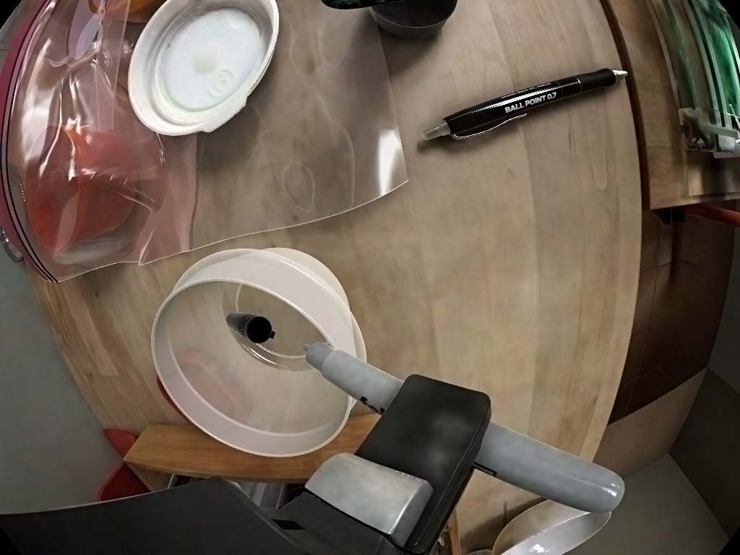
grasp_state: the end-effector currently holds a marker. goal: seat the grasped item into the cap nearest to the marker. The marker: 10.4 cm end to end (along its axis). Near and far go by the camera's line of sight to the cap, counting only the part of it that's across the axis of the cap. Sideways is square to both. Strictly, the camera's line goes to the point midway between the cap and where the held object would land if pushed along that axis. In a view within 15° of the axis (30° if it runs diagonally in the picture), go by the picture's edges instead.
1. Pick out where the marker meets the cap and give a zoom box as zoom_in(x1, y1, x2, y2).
zoom_in(230, 260, 410, 440)
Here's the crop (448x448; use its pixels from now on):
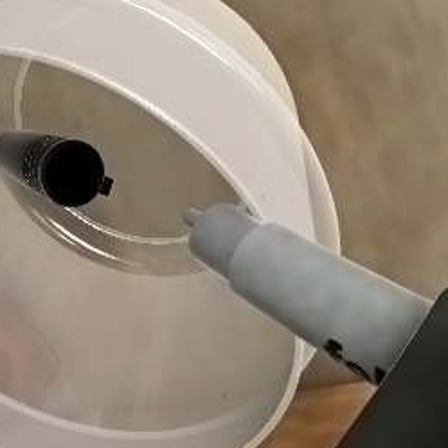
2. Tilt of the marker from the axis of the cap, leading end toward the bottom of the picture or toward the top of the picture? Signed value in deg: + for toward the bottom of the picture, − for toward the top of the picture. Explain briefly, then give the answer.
Leading end at [186, 215]
30 mm back along its center line: [334, 305]
If it were straight, that would be at [312, 256]
The difference has a component of 42.0 px toward the bottom of the picture
At about 8.64 px/mm, that's 42.0 / 8.64 = 4.9 mm
Its rear end leans asin(4.9 / 30) = 9° that way, so its leading end points toward the top of the picture
Answer: -9
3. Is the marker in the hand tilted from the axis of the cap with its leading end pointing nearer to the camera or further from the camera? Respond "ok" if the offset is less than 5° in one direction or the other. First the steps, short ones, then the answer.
Leading end at [186, 215]
30 mm back along its center line: [334, 305]
If it were straight, that would be at [312, 256]
The difference has a component of 41.4 px further from the camera
At about 6.68 px/mm, that's 41.4 / 6.68 = 6.2 mm
Its rear end leans asin(6.2 / 30) = 12° that way, so its leading end points nearer to the camera
Answer: Nearer
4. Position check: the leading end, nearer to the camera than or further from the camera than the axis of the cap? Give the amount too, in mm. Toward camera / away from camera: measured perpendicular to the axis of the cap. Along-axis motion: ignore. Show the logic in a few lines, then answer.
Leading end at [186, 215], cap at [74, 174]
Gap along the axis ≈ 35.1 mm
Pushed straight in, it lands at [98, 184]
Its miss has a component of 26.1 px further from the camera
Scale that way ≈ 5.09 px/mm
Offset = 26.1 / 5.09 = 5.1 mm
Answer: Further, 5.1 mm
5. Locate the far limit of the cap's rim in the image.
[100, 183]
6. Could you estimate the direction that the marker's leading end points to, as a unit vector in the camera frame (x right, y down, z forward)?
[-0.72, -0.20, 0.67]
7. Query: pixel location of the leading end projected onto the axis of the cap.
[156, 203]
